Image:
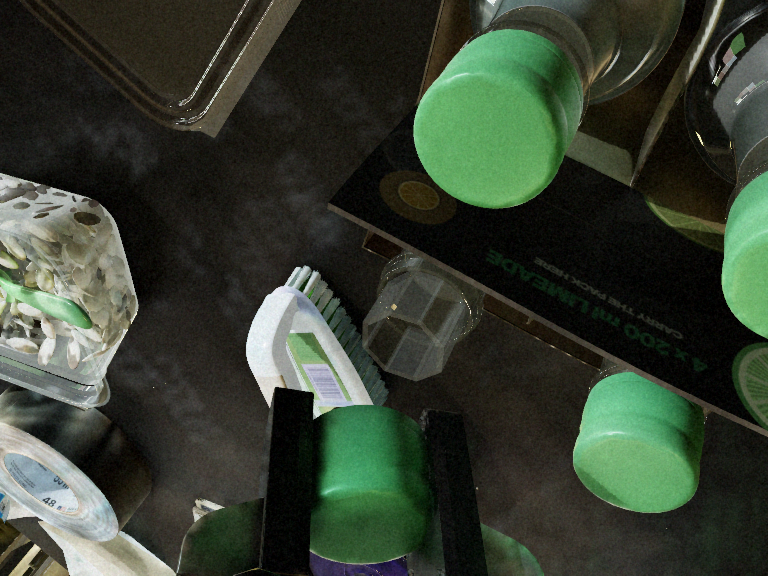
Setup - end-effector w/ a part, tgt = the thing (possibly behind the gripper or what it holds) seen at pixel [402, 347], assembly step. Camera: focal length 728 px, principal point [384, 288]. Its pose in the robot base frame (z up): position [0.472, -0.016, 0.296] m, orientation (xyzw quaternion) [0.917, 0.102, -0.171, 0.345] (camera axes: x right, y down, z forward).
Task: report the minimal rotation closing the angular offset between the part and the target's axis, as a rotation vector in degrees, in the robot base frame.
[2, -25, 0]
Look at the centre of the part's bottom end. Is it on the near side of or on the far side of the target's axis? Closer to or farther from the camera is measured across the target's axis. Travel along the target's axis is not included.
Far side
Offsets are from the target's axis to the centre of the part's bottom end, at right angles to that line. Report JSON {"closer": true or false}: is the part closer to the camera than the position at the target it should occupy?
{"closer": false}
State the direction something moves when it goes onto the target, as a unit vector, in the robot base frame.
[0.00, 0.00, -1.00]
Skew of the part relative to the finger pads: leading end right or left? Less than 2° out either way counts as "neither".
neither
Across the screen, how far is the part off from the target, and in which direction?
2.6 mm to the right
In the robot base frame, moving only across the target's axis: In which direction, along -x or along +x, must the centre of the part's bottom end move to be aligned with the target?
-x
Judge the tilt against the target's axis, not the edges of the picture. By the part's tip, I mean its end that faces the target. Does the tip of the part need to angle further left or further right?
Further right
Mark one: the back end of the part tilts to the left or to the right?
right
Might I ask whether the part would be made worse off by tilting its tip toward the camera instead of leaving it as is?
No
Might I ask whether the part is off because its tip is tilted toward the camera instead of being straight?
No
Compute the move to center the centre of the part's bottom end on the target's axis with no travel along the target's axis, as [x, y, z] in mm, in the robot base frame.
[-2.0, 2.8, 0.0]
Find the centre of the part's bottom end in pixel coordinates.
[362, 445]
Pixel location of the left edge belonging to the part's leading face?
[300, 433]
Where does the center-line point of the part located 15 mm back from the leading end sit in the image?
[363, 512]
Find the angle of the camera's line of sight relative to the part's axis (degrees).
52°
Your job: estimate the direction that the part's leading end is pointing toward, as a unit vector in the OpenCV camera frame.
[-0.04, -0.65, 0.76]
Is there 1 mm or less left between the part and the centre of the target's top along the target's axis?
No
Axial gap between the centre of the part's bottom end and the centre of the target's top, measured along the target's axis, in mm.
25.7 mm
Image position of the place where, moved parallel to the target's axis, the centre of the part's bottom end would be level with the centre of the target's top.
[409, 358]
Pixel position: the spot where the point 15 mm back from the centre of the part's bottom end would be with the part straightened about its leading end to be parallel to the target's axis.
[329, 507]
